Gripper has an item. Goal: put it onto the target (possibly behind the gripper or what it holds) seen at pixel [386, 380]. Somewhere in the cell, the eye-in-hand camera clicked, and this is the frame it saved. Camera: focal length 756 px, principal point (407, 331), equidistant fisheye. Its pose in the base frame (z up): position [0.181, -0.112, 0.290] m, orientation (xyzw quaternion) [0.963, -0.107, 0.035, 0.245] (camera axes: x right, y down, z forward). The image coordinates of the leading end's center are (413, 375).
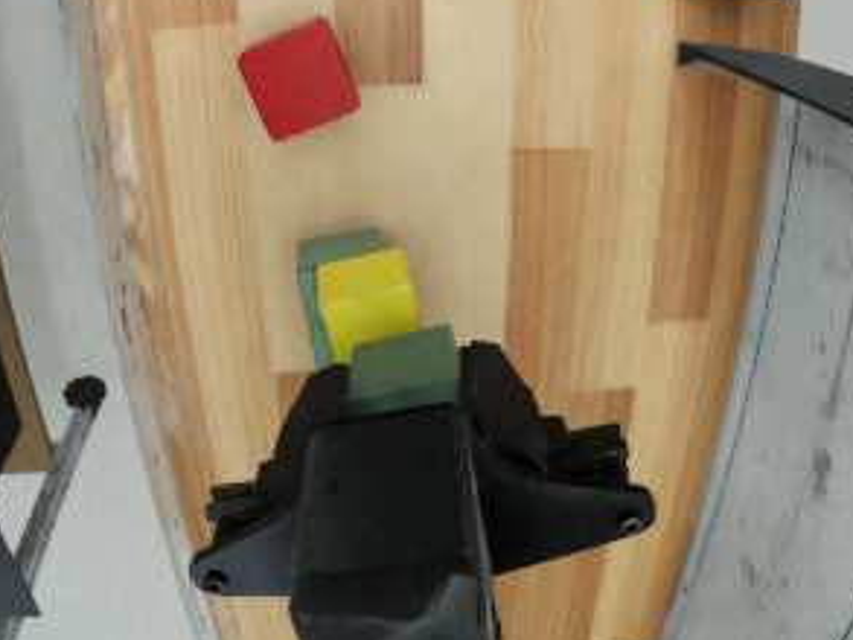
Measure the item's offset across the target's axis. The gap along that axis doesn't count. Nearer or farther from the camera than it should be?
nearer
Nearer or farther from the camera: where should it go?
farther
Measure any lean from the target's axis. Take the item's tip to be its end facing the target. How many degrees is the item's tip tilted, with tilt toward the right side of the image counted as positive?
6°
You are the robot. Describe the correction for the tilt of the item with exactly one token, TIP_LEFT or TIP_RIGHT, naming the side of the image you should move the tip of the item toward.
TIP_LEFT
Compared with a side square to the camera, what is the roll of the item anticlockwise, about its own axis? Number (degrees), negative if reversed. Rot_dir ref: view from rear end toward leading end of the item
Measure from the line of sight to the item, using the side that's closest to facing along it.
13
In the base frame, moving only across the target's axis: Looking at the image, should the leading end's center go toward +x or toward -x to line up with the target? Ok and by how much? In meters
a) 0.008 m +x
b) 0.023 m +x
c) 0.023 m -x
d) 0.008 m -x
d
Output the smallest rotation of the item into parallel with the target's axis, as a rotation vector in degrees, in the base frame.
[1, 6, 0]
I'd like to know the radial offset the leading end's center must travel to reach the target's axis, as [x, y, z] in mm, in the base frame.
[-8.0, -4.5, 0.0]
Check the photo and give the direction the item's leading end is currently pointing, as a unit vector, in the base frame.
[0.11, -0.02, -0.99]
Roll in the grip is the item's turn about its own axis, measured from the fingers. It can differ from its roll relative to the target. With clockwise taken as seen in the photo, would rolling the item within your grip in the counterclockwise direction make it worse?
Yes
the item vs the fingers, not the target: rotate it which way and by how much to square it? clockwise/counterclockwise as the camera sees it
clockwise, 4°
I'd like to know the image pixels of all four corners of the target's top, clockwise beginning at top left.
(316, 303), (413, 281), (447, 446), (363, 465)
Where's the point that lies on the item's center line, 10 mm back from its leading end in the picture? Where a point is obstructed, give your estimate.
(413, 394)
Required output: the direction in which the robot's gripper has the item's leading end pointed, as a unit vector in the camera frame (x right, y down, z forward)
[-0.01, -0.47, 0.88]
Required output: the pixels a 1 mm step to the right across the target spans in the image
3.3
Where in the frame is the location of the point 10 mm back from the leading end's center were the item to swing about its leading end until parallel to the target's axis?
(417, 394)
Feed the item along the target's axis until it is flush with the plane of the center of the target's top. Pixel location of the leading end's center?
(409, 361)
